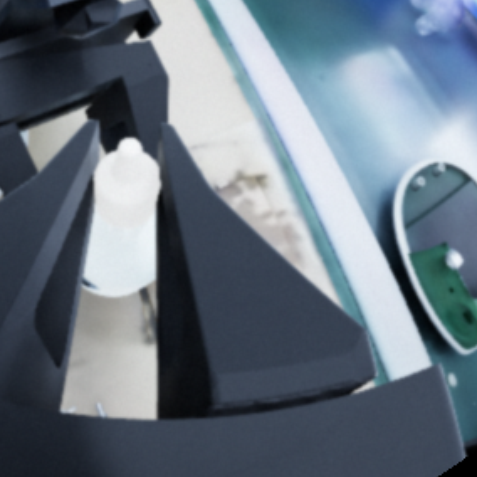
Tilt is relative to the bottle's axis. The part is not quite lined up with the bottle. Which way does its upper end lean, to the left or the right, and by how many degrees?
To the left, 6°
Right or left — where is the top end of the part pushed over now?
It is pushed over to the left.
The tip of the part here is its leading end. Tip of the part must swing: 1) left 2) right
1
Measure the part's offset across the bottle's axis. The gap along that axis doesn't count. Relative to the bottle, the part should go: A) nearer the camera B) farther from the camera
B
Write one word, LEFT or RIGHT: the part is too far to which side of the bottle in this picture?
LEFT
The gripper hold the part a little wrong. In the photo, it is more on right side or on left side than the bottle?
Left side
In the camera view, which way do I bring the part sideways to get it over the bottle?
To the right
